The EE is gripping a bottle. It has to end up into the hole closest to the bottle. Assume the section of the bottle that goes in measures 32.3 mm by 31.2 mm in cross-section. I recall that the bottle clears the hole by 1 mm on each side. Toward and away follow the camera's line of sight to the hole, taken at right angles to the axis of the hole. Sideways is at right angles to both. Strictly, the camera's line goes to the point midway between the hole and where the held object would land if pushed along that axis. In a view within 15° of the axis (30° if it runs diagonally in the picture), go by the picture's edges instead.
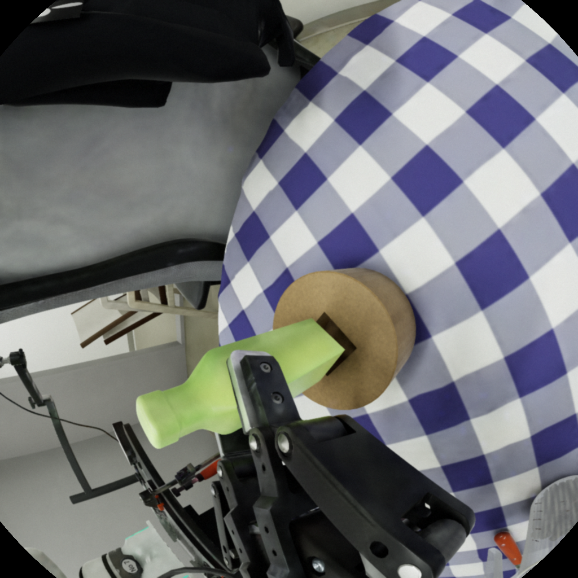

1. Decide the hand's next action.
Turn the bottle 6° clockwise, as seen from its rear end. Move the bottle 2.5 mm to the near side. Then push it straight in.

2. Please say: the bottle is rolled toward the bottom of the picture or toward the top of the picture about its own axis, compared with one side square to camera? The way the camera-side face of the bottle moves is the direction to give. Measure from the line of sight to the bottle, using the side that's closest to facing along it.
up

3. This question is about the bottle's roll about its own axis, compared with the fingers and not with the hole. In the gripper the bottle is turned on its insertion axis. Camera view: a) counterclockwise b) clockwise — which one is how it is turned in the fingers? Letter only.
a

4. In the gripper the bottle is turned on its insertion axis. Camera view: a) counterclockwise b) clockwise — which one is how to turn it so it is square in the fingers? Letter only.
b
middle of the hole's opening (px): (326, 345)
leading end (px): (318, 349)
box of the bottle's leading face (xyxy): [293, 318, 346, 378]
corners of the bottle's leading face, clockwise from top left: (313, 318), (346, 348), (322, 378), (293, 348)
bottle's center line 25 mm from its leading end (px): (295, 360)
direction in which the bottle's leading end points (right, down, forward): [0.64, -0.11, 0.76]
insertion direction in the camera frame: [0.64, -0.11, 0.76]
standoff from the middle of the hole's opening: 6.6 mm
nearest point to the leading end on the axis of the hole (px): (320, 348)
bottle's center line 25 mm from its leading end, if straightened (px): (295, 361)
